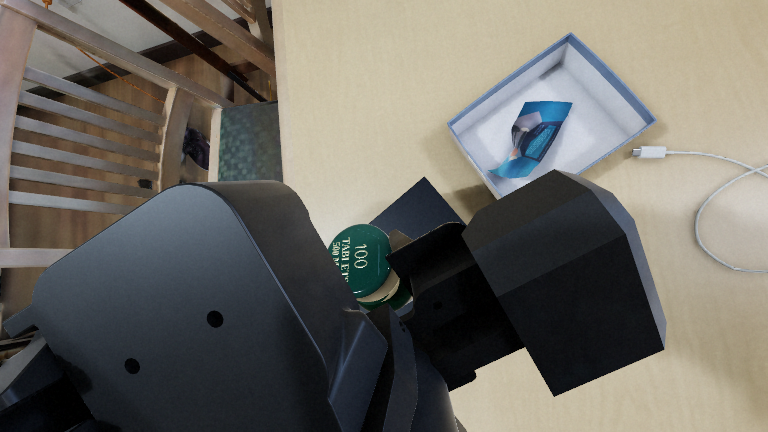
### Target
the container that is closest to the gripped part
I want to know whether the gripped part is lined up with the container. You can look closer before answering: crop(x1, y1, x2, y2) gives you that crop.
crop(270, 180, 430, 340)
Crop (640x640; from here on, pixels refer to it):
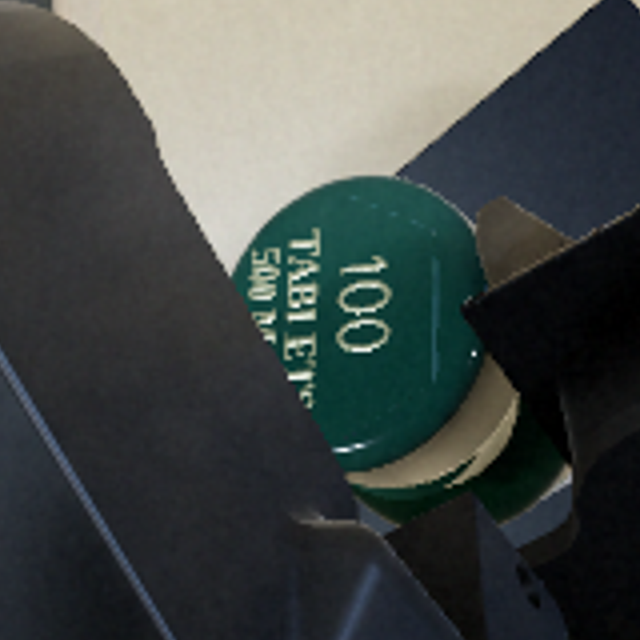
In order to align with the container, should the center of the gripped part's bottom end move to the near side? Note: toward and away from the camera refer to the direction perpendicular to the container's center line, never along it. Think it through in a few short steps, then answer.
Leading end at (399, 345), container at (398, 402)
Gap along the axis ≈ 31.2 mm
Pushed straight on, it lands at (459, 340)
Its miss has a component of 68.9 px to the near side
Scale that way ≈ 5.87 px/mm
Offset = 68.9 / 5.87 = 11.7 mm
So: No
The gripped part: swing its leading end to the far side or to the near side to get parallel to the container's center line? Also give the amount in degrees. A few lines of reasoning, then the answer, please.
Leading end at (399, 345)
10 mm back along its center line: (369, 329)
If it were straight, that would be at (376, 347)
The difference has a component of 5.5 px to the far side
At about 7.06 px/mm, that's 5.5 / 7.06 = 0.8 mm
Its rear end leans asin(0.8 / 10) = 5° that way, so its leading end points to the near side
So: Far side, 5°
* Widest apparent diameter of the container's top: 193 px
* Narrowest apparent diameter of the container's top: 180 px
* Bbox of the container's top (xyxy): [310, 307, 490, 500]
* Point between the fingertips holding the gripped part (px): (370, 310)
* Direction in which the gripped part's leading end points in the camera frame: [0.37, 0.34, 0.86]
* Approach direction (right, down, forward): [0.27, 0.11, 0.96]
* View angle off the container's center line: 18°
